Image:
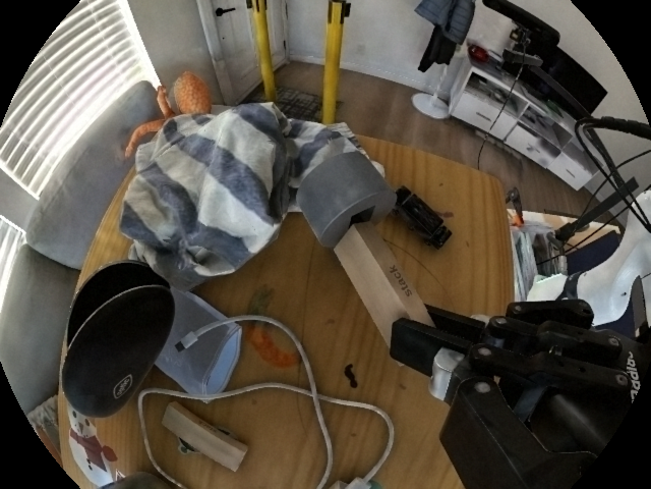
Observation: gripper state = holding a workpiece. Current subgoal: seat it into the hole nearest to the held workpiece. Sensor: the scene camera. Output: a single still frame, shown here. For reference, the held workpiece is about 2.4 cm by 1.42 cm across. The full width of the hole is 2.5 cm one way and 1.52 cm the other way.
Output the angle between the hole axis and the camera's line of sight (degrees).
71
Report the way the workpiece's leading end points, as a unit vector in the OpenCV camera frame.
[-0.45, -0.81, 0.38]
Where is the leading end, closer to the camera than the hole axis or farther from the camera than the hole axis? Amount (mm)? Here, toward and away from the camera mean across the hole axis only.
2.4 mm farther
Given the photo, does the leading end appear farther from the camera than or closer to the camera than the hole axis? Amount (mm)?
2.4 mm farther
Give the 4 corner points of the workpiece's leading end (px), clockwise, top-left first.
(352, 223), (371, 220), (350, 245), (332, 249)
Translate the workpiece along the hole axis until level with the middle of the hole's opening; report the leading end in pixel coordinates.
(348, 230)
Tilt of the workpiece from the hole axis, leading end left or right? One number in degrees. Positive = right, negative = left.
0
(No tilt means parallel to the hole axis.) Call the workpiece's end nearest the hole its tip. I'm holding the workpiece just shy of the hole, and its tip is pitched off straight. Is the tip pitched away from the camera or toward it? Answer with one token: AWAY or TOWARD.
AWAY
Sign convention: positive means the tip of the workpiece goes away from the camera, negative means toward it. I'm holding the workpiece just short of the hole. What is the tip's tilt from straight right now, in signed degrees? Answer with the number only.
4
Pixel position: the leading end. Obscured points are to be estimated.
(351, 235)
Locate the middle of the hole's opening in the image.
(360, 221)
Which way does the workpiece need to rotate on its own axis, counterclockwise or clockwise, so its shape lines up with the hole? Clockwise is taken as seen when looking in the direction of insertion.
counterclockwise
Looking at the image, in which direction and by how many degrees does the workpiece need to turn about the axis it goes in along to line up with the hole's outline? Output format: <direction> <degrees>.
counterclockwise 27
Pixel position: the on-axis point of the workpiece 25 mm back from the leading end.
(374, 272)
